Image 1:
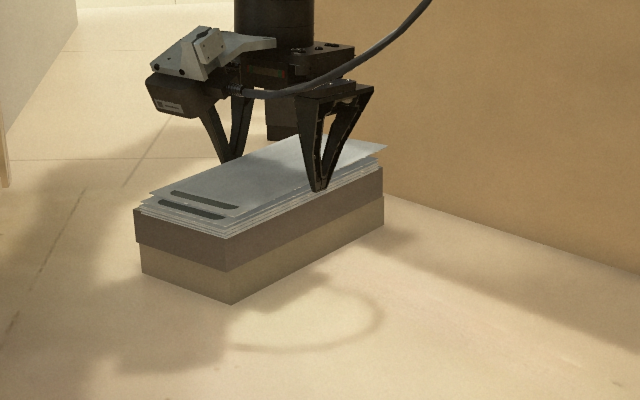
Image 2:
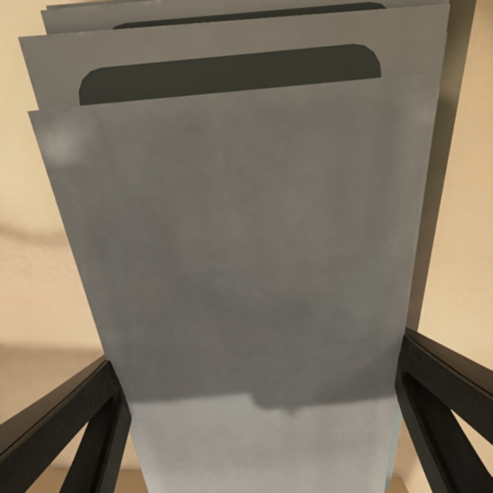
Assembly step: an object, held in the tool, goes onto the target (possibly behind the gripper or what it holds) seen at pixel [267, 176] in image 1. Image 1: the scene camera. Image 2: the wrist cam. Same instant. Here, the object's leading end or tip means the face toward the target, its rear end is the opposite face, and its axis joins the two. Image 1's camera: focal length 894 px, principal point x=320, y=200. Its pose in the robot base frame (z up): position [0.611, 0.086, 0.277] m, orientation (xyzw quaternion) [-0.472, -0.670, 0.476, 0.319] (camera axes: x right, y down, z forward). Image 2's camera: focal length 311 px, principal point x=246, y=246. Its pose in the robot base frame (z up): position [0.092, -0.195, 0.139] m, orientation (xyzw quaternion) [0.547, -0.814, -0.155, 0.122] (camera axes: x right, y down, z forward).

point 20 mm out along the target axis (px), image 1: x=266, y=151
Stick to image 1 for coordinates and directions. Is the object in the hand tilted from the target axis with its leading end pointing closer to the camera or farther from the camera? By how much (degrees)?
farther, 0.7°
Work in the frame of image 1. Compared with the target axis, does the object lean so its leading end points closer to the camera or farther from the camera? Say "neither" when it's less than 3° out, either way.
neither
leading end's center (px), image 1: x=274, y=169
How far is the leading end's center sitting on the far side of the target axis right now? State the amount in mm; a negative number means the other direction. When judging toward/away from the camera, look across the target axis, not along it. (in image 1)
0.9
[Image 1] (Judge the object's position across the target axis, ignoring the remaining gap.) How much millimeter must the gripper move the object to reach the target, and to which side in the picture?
5.4 mm to the left
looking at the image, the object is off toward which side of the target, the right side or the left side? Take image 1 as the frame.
the right side
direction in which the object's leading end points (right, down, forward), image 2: [-0.03, -0.37, 0.93]
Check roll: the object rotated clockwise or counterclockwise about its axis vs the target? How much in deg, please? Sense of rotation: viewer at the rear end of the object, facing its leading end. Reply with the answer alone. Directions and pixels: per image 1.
clockwise, 0.4°
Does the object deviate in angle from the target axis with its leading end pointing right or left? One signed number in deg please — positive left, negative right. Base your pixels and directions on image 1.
-1.0
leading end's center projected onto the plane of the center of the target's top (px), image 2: x=258, y=362
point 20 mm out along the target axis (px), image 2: x=277, y=406
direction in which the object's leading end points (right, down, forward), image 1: [0.04, 0.93, 0.36]
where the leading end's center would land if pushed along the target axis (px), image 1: x=275, y=175
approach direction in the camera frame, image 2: [-0.03, -0.39, 0.92]
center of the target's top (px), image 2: x=269, y=350
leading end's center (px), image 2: x=260, y=375
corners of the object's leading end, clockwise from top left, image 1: x=148, y=193, x=305, y=132, x=386, y=147, x=234, y=217
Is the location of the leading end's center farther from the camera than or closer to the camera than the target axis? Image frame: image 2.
farther
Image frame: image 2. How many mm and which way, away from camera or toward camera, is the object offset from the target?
4.2 mm away from the camera.
